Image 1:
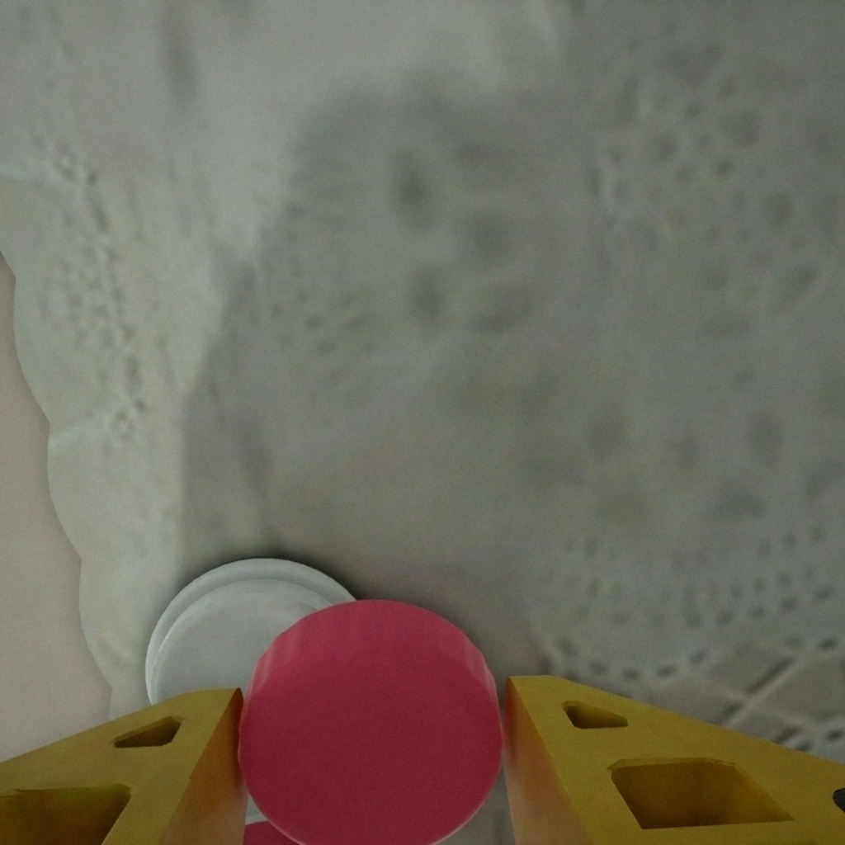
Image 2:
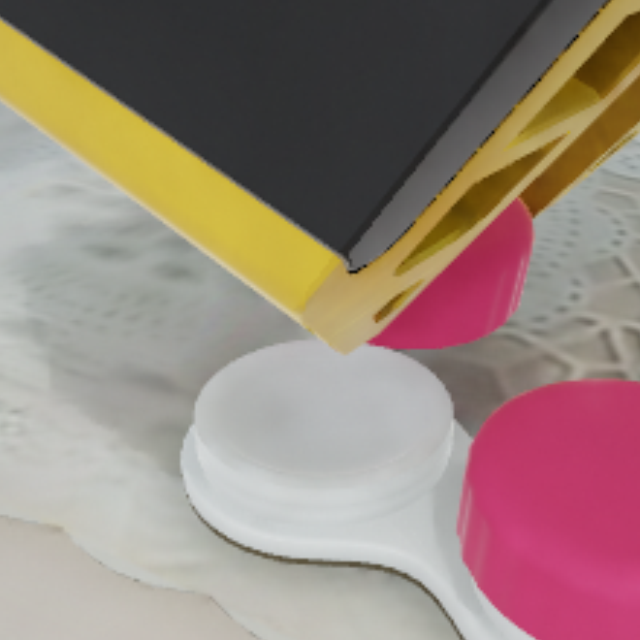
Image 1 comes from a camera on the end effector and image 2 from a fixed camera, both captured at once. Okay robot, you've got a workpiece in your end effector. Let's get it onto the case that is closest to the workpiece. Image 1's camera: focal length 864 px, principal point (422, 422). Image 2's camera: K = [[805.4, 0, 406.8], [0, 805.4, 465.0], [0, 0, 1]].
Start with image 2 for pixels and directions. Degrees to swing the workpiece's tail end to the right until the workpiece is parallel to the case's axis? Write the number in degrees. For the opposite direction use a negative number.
-5
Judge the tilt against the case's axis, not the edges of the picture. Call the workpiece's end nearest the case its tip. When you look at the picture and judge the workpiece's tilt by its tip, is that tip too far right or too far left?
The tip is too far left.
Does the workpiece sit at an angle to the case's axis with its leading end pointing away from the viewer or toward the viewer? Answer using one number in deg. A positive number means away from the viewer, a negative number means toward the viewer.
5
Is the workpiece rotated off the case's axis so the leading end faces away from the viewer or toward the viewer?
away
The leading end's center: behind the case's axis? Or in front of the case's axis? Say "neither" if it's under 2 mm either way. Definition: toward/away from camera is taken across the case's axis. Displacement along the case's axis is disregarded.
behind
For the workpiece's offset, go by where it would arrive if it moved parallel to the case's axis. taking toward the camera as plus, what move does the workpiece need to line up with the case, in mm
+12.4 mm
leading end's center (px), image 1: (371, 709)
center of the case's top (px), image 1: (258, 695)
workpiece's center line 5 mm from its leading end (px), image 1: (371, 738)
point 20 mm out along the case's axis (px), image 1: (233, 793)
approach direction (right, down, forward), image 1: [-0.06, -0.18, 0.98]
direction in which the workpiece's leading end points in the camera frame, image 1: [-0.05, -0.30, 0.95]
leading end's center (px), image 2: (390, 271)
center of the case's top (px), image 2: (324, 402)
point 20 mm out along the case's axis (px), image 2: (319, 211)
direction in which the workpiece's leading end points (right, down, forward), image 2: [-0.14, 0.71, 0.69]
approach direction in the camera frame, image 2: [-0.04, 0.77, 0.63]
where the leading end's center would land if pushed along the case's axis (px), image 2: (388, 340)
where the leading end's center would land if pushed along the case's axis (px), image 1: (371, 674)
